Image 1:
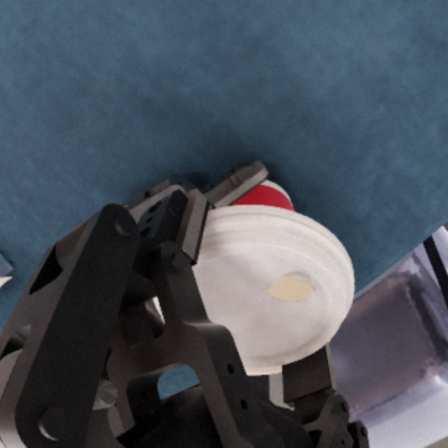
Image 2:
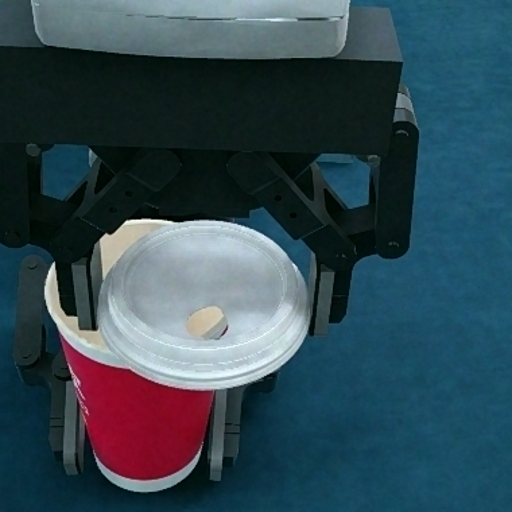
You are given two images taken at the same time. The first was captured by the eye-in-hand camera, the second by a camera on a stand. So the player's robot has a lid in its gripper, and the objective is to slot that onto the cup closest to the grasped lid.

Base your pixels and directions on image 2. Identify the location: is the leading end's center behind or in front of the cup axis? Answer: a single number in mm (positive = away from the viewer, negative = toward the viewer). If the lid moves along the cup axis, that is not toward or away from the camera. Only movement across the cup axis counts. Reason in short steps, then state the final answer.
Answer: Image 2: leading end at (204, 306), cup at (144, 280)
Image 1: leading end at (252, 291), cup at (251, 330)
Let g be the gap along the axis, d the offset away from image 2's camera, and s the offset to the right in image 2
s ≈ 24.1 mm
In image 2 it looks -10.8 mm out along the axis: 0.71 g + 0.7 d - 0.03 s = -10.8
In image 1 it looks -0.5 mm across the axis (right is positive): -0.76 d - 0.65 s = -0.5
Solving: g = 5.5 mm, d = -20.0 mm
Answer: -20.0
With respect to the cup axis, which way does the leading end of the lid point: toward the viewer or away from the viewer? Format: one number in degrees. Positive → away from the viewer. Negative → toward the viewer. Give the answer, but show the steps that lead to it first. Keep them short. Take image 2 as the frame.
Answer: Leading end at (204, 306)
10 mm back along its center line: (204, 287)
If it were straight, that would be at (205, 288)
The difference has a component of 0.3 px away from the viewer
At about 1.85 px/mm, that's 0.3 / 1.85 = 0.2 mm
Its rear end leans asin(0.2 / 10) = 1° that way, so its leading end points toward the viewer
Answer: -1
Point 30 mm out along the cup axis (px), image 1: (249, 382)
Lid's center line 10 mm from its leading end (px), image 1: (251, 308)
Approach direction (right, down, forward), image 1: [0.03, -0.36, 0.93]
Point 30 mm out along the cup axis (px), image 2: (142, 225)
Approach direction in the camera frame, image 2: [-0.07, 0.78, 0.62]
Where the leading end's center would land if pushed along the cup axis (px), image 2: (204, 315)
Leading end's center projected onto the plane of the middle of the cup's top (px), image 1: (252, 282)
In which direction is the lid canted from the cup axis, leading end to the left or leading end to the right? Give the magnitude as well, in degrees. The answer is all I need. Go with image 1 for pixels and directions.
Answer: 0°
